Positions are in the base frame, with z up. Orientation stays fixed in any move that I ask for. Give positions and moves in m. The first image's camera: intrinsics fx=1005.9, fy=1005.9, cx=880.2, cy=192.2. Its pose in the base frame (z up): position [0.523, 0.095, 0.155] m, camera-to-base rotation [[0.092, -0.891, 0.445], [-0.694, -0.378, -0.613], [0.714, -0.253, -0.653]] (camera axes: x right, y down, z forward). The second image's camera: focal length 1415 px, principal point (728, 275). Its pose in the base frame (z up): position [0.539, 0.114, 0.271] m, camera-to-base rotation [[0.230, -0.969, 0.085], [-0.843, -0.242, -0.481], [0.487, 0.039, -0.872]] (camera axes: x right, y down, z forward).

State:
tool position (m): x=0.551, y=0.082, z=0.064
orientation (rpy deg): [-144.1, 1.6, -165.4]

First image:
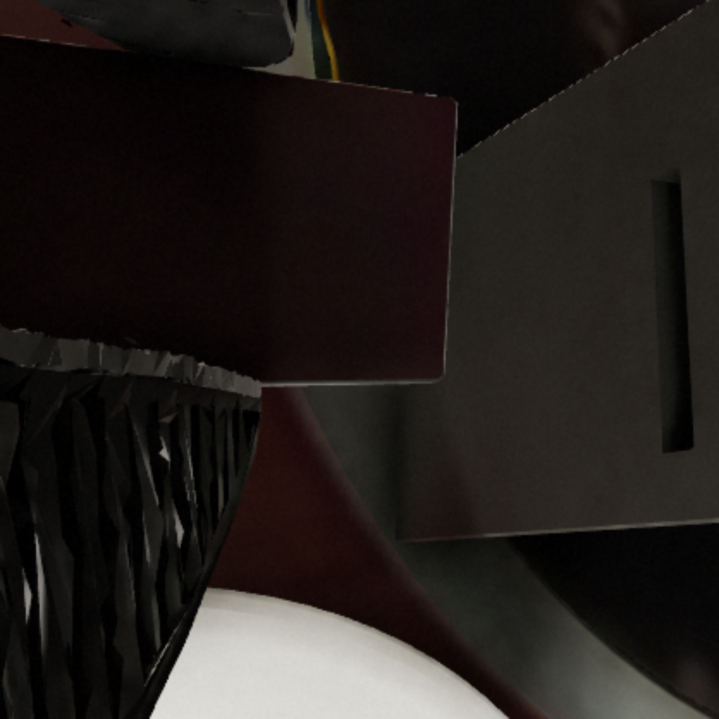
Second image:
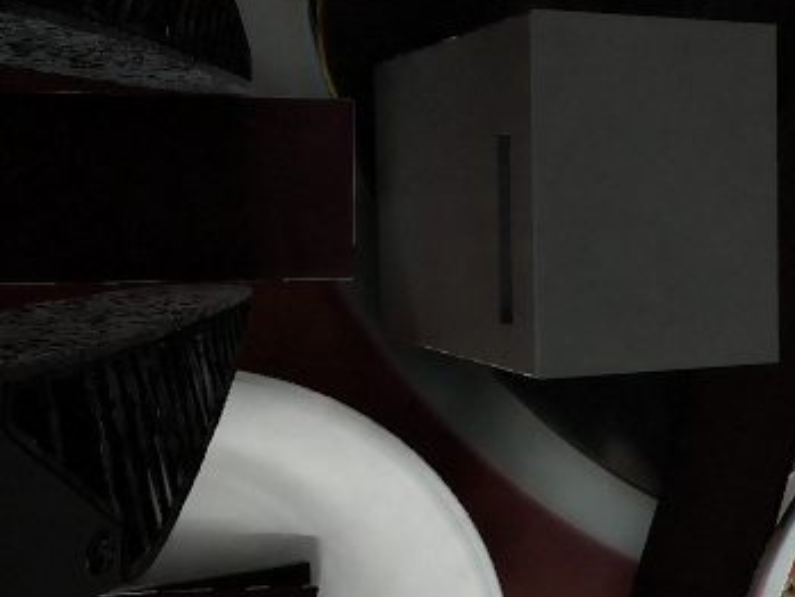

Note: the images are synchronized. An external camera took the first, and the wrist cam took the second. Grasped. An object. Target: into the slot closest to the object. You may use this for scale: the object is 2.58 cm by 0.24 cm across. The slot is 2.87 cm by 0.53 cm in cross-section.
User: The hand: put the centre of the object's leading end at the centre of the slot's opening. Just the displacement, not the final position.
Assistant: x=0.000, y=-0.022, z=0.003
